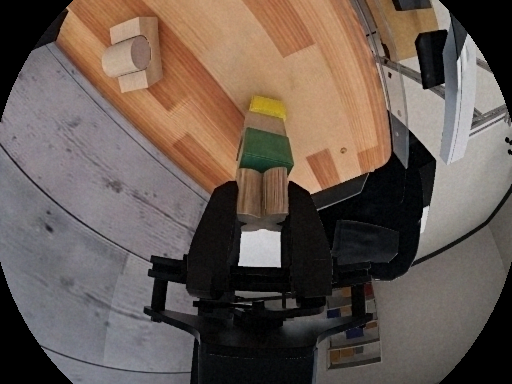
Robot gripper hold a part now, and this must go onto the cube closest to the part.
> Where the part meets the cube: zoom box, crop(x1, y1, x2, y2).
crop(210, 120, 330, 240)
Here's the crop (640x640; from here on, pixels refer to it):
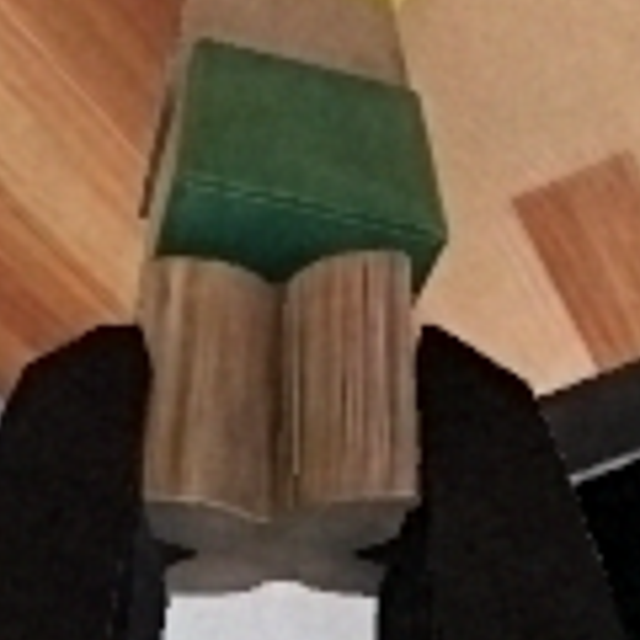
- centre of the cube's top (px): (279, 308)
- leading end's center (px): (285, 326)
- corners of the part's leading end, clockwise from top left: (139, 255), (409, 246), (407, 385), (186, 390)
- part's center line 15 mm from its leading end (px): (279, 460)
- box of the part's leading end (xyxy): [139, 246, 409, 390]
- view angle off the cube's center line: 44°
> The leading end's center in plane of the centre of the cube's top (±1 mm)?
no
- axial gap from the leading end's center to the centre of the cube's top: 5.8 mm
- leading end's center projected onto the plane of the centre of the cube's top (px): (285, 286)
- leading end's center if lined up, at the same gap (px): (279, 347)
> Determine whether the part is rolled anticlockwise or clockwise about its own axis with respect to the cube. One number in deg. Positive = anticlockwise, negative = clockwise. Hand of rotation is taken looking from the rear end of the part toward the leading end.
21
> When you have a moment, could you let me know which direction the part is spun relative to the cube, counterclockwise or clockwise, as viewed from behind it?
Counterclockwise
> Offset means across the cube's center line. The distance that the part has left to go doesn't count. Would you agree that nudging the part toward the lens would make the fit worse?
Yes
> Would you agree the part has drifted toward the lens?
Yes
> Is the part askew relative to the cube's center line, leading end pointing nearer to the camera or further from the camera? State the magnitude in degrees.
10° nearer
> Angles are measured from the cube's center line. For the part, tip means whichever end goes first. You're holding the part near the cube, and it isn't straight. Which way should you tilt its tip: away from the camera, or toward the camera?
away
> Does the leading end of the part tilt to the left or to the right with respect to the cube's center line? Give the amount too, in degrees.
2° right
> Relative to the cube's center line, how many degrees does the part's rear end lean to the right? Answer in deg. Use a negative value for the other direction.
-2
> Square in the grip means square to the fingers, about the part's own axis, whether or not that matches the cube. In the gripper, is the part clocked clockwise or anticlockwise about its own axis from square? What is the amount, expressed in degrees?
7° anticlockwise
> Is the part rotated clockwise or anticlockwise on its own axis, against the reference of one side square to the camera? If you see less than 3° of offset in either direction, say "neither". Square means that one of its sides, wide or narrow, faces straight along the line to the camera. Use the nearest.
anticlockwise
